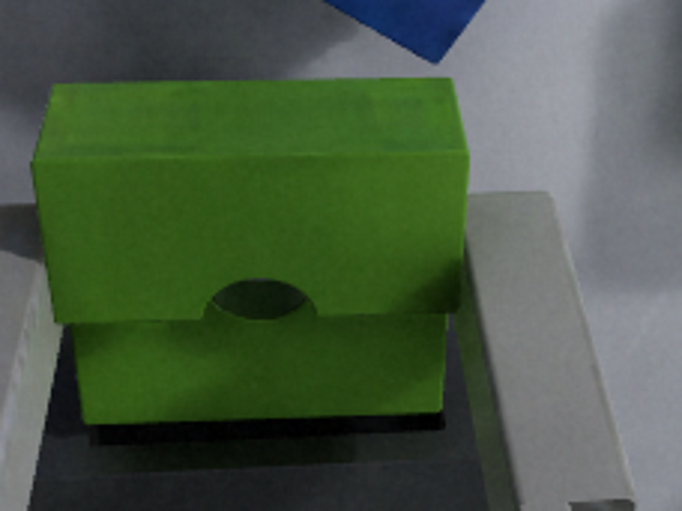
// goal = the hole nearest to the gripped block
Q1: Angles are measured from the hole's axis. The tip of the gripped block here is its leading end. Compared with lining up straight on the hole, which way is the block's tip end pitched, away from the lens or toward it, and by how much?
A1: Away from the lens, 4°

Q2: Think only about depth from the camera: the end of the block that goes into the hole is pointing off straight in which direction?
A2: Away from the camera
